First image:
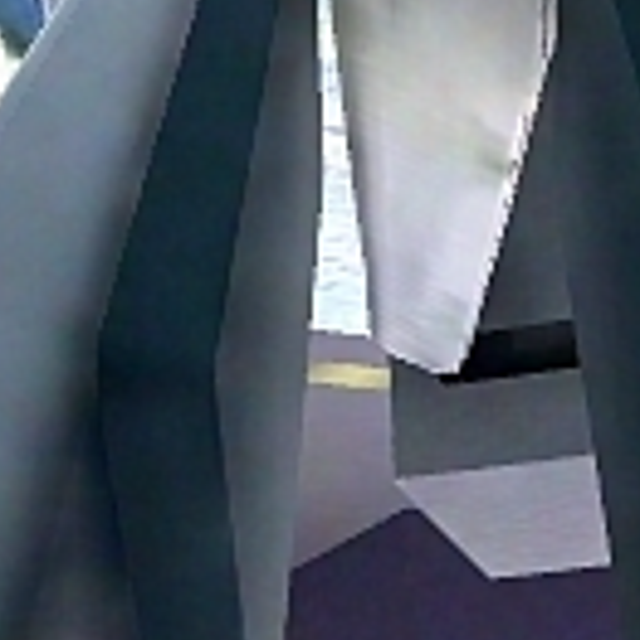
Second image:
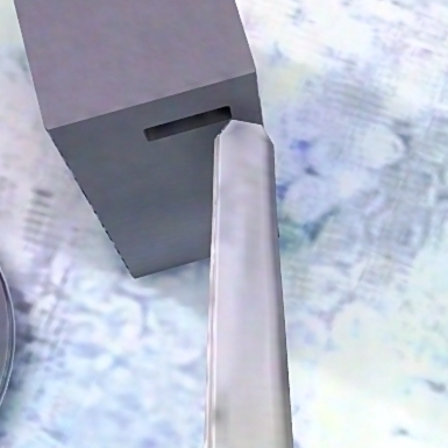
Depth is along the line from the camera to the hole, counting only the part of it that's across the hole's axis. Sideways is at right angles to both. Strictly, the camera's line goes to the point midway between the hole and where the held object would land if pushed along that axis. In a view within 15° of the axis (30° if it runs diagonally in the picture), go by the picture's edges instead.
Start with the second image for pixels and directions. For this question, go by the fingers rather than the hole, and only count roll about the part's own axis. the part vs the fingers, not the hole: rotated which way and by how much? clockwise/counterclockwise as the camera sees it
clockwise, 26°

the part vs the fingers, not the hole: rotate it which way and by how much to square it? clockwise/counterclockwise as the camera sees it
counterclockwise, 26°

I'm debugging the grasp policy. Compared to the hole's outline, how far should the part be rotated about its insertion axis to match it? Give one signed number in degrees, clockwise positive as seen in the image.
-29°

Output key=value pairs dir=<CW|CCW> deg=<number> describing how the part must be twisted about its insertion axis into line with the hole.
dir=CCW deg=29

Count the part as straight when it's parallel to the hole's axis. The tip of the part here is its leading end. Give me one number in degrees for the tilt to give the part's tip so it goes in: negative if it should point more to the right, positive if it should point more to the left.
+14°

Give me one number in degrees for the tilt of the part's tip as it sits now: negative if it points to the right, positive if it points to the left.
-14°

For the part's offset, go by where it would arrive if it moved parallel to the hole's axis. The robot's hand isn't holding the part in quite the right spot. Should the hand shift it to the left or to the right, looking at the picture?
It should shift it to the left.

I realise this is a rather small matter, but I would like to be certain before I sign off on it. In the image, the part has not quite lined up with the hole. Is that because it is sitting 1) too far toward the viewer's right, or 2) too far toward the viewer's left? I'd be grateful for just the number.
1

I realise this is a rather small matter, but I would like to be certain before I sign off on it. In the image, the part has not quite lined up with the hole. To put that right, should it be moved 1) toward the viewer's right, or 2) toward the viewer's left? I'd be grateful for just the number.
2
